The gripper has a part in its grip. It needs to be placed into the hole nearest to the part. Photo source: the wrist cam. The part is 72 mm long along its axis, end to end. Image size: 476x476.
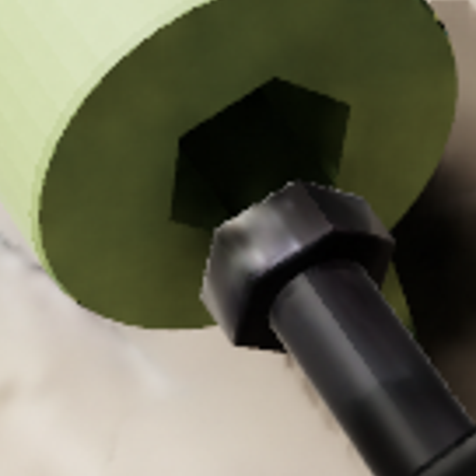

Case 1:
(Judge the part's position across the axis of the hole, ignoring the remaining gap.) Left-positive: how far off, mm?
2.3 mm
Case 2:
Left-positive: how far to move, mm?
-2.3 mm
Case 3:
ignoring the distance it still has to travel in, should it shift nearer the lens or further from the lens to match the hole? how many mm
nearer the lens, 3.6 mm
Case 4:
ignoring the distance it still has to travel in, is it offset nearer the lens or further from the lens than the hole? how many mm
further from the lens, 3.6 mm
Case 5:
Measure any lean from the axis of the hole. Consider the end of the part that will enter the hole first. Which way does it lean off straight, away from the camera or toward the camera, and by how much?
Toward the camera, 4°
